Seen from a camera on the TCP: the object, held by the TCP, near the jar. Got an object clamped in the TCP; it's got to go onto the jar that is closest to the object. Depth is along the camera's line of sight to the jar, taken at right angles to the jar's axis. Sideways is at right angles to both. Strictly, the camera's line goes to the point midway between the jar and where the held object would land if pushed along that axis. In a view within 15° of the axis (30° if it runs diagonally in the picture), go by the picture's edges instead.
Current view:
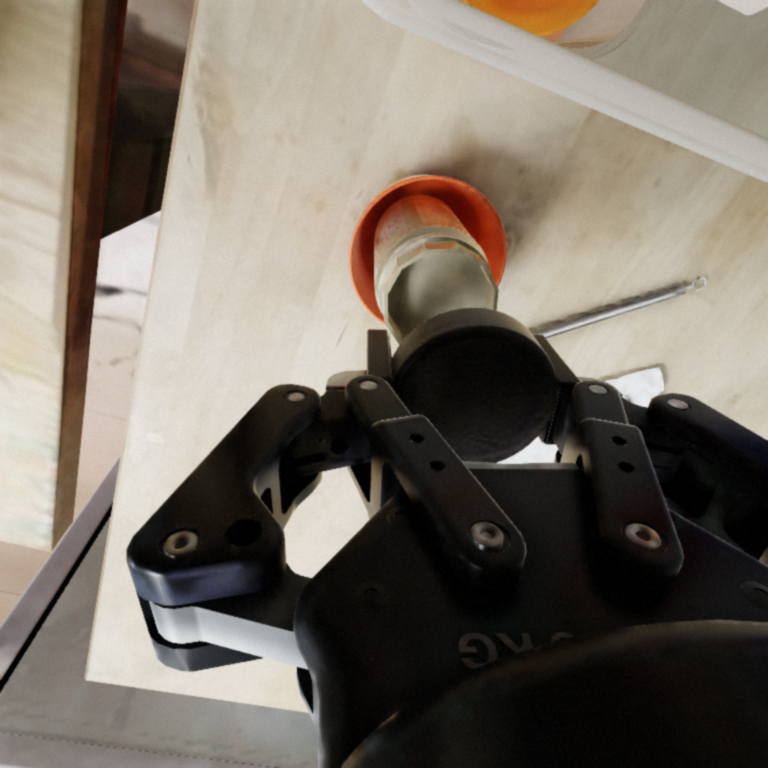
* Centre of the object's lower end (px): (464, 379)
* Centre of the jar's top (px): (440, 305)
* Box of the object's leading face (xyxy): [386, 305, 541, 442]
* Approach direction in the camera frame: [-0.04, -0.50, 0.87]
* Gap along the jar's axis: 36 mm
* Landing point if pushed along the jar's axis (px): (446, 333)
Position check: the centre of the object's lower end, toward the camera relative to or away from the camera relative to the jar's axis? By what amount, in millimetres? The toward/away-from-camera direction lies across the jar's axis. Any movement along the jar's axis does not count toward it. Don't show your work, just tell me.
Away, 11 mm
